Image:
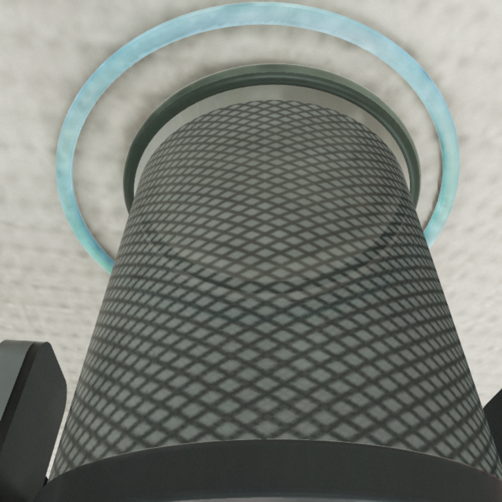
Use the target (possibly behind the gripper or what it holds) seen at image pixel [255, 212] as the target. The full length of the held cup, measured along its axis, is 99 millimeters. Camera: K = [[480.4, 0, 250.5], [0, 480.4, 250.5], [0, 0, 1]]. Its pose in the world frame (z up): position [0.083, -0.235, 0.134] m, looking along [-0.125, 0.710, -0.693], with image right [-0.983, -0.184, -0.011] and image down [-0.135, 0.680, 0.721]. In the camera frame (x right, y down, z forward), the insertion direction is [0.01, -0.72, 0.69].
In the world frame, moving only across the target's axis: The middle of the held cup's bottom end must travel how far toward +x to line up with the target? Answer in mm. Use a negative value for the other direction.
2.8
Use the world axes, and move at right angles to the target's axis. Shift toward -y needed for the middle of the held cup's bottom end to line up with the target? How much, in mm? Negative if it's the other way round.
-9.6
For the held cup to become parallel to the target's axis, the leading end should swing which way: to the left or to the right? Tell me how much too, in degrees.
0°
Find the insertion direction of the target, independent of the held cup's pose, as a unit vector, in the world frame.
[0.00, 0.00, -1.00]
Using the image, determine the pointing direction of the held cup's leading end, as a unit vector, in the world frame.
[0.00, -0.02, -1.00]
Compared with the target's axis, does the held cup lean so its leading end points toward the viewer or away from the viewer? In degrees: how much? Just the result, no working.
toward, 1°
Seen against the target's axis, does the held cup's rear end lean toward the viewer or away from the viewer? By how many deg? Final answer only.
away, 1°
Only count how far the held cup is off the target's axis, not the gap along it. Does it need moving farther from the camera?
Yes.
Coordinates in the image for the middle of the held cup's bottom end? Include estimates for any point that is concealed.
(270, 198)
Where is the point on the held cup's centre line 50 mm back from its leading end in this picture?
(273, 333)
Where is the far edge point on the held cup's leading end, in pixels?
(269, 287)
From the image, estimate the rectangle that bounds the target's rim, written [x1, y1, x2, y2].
[67, 22, 446, 319]
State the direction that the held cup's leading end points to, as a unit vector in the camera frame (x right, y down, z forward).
[0.01, -0.73, 0.68]
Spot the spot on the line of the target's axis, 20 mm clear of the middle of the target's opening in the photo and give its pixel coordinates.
(255, 256)
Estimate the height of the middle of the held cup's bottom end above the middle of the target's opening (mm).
3.4 mm
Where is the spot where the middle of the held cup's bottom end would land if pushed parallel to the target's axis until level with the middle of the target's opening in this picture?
(270, 191)
